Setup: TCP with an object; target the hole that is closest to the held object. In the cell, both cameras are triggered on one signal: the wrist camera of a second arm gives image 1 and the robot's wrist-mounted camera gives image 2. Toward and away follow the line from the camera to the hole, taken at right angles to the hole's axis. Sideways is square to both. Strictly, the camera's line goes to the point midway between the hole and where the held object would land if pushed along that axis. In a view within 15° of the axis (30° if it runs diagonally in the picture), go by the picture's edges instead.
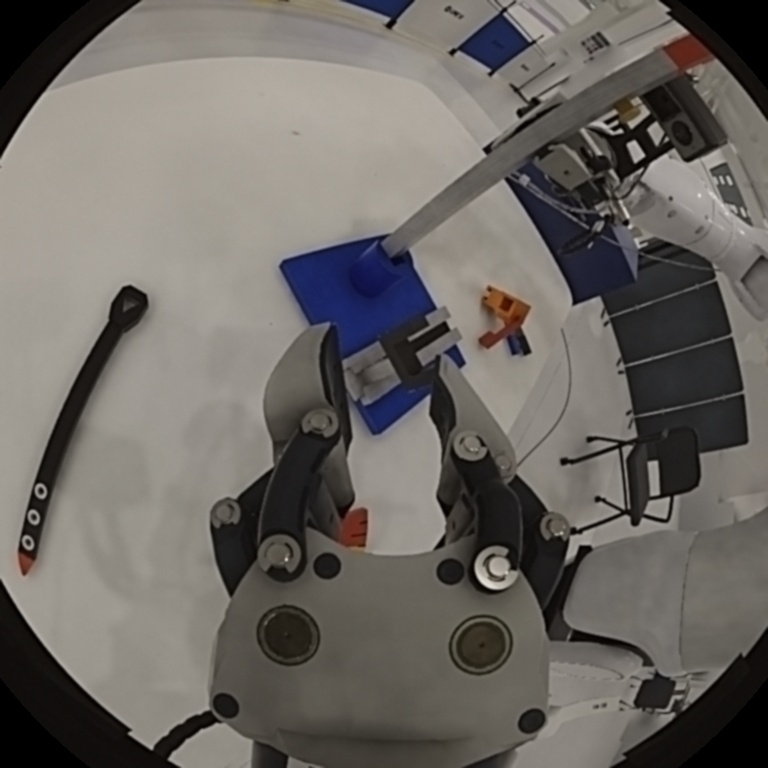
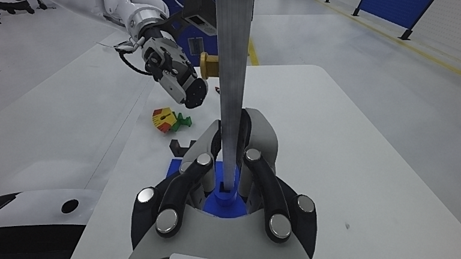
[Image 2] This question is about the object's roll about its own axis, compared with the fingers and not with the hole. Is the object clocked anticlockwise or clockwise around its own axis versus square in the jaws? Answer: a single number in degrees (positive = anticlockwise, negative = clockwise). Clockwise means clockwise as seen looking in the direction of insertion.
1

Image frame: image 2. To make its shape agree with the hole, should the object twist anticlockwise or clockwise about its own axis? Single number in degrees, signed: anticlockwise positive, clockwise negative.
-1

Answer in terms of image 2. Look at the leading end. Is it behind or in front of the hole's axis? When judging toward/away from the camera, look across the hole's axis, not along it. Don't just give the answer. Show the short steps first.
Image 2: leading end at (228,185), hole at (225,187)
Image 1: leading end at (390,249), hole at (395,255)
Let g be the gap along the axis, d the offset away from image 2's camera, and s the offset to the right in image 2
s ≈ 5.8 mm
In image 2 it looks 2.1 mm out along the axis: 0.34 g + 0.94 d - 0.03 s = 2.1
In image 1 it looks 0.0 mm out along the axis: 0.78 g - 0.62 d + 0.1 s = 0.0
Solving: g = 0.9 mm, d = 2.1 mm
Answer: Behind

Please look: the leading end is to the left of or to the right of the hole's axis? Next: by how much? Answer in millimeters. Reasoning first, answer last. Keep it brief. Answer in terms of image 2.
Leading end at (228,185), hole at (225,187)
Gap along the axis ≈ 0.9 mm
Pushed straight in, it lands at (228,185)
Its miss has a component of 3.9 px to the right
Scale that way ≈ 0.67 px/mm
Offset = 3.9 / 0.67 = 5.8 mm
Answer: Right, 5.8 mm

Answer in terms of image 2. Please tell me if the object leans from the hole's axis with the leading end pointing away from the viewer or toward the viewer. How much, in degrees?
Away, 2°

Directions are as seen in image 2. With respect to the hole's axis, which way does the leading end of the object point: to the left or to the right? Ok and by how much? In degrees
Left, 1°
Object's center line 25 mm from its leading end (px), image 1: (412,231)
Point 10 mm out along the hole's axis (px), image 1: (403,249)
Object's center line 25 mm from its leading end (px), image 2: (229,179)
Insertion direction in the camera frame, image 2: [0.00, 0.65, 0.76]
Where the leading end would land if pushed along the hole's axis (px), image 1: (389,250)
